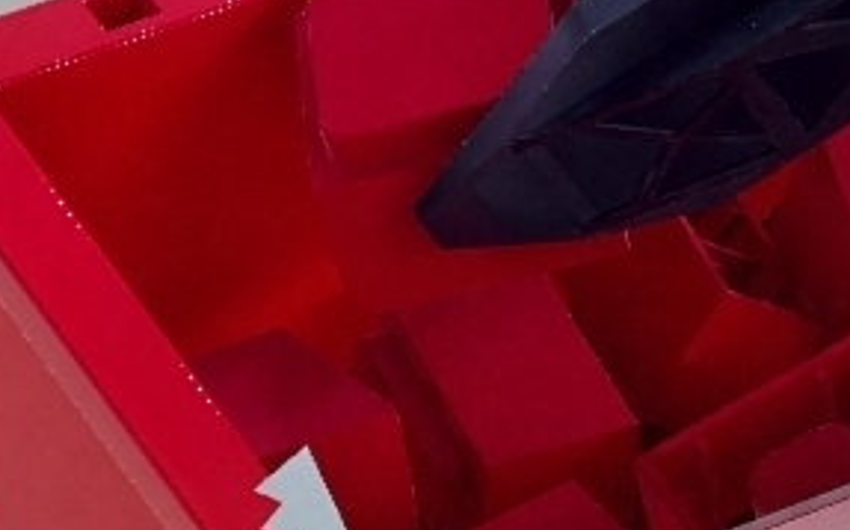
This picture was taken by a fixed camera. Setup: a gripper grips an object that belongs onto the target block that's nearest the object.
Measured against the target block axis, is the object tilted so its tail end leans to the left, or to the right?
Left
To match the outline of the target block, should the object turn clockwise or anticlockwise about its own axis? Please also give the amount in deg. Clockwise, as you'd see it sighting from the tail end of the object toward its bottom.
Anticlockwise, 17°
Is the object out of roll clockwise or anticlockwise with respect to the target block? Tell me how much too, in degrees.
Clockwise, 17°
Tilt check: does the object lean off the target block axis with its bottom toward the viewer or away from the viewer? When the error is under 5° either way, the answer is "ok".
ok
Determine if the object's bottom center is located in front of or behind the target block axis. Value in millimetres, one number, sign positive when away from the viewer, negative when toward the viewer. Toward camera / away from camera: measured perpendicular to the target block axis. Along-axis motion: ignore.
-0.5
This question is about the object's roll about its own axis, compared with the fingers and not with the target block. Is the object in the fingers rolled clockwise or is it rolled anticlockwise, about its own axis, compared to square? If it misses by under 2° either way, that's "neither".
Clockwise
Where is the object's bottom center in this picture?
(479, 195)
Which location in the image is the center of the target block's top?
(507, 356)
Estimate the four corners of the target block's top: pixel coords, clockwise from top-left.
(377, 289), (531, 247), (641, 424), (483, 469)
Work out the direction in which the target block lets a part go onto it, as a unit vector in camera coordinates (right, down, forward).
[-0.01, 0.75, 0.67]
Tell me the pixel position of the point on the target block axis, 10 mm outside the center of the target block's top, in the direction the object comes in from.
(509, 291)
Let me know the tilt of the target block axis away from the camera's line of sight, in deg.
46°
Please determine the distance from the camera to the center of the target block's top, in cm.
84.0 cm
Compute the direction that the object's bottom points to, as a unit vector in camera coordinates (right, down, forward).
[0.24, 0.74, 0.63]
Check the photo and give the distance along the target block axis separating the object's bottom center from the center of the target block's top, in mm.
24.9 mm
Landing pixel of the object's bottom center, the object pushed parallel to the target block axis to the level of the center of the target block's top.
(475, 359)
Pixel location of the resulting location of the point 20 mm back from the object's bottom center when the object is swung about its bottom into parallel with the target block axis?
(482, 59)
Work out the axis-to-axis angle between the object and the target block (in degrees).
14°
